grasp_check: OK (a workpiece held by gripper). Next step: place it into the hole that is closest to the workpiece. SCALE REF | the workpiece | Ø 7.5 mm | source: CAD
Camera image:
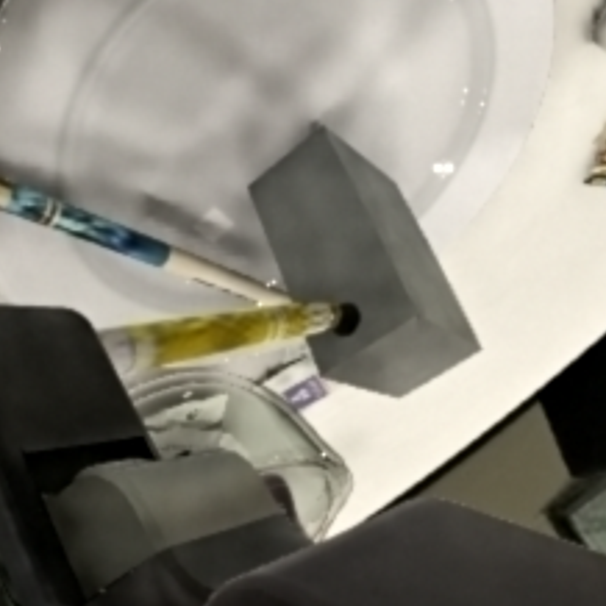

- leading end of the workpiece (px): (329, 313)
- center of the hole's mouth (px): (345, 319)
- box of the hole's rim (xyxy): [330, 302, 360, 336]
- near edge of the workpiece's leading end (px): (342, 317)
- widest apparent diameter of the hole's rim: 35 px
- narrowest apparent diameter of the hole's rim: 29 px
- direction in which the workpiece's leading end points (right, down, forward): [0.57, -0.08, 0.82]
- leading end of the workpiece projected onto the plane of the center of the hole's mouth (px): (346, 320)
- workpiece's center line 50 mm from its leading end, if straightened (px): (182, 252)
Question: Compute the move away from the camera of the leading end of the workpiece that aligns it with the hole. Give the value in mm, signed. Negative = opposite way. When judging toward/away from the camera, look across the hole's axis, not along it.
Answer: +0.3
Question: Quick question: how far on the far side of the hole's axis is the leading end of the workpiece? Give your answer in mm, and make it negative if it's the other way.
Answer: -0.3
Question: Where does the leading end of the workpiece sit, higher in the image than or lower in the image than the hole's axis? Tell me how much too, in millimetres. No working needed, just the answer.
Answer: lower, 0.1 mm
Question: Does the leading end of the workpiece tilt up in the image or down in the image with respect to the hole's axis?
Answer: up
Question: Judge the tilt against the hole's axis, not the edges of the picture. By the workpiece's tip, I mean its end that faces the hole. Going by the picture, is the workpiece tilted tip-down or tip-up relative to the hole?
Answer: tip-up
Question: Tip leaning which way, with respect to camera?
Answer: Away from the camera.
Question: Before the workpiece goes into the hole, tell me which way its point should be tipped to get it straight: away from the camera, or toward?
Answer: Toward
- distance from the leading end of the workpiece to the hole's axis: 0.3 mm
